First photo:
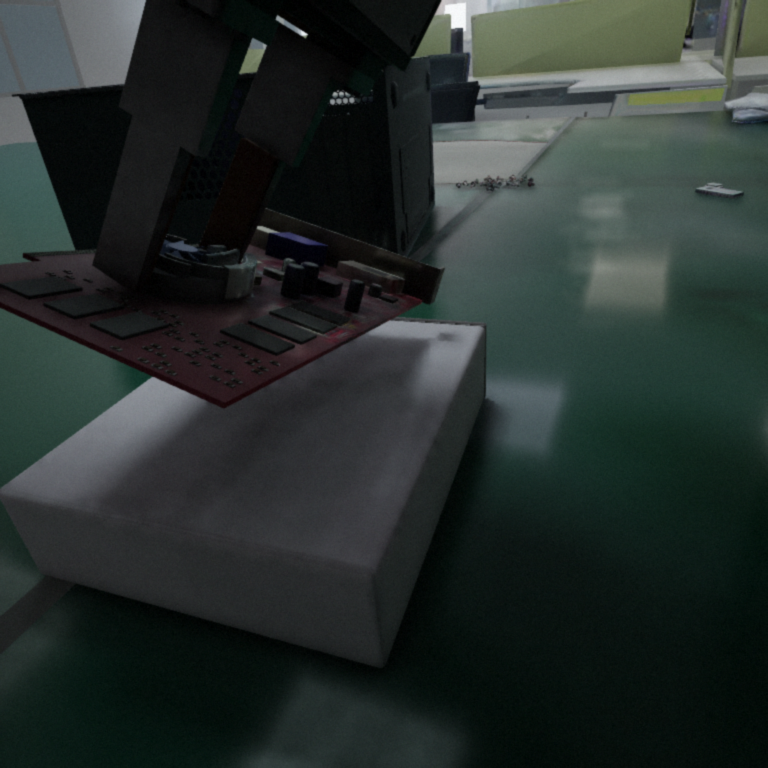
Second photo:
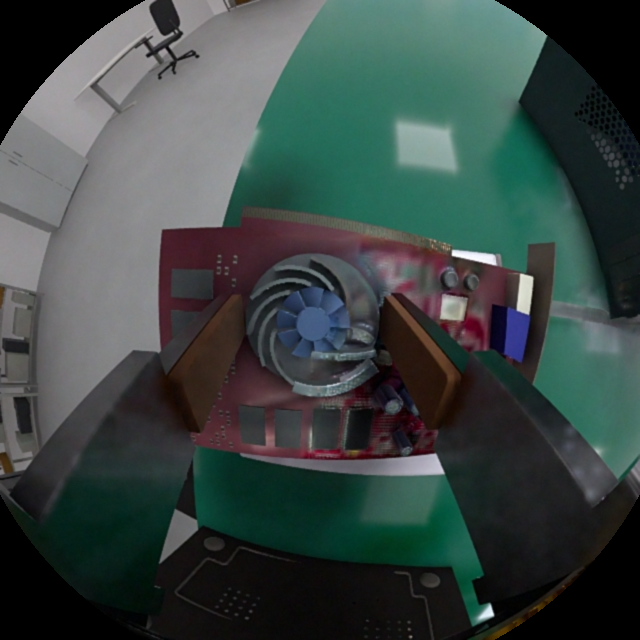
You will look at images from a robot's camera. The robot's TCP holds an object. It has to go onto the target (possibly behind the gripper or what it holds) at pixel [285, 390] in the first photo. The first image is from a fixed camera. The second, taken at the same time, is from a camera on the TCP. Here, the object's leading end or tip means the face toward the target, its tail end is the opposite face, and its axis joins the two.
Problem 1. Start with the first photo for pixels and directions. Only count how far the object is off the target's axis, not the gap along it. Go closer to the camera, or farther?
Farther.
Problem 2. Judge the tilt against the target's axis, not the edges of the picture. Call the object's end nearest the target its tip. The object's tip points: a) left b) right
a
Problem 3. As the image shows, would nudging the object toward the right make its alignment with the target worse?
No
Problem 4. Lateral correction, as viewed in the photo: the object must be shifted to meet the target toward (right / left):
Right
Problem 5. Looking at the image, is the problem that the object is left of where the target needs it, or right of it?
It's left of it.
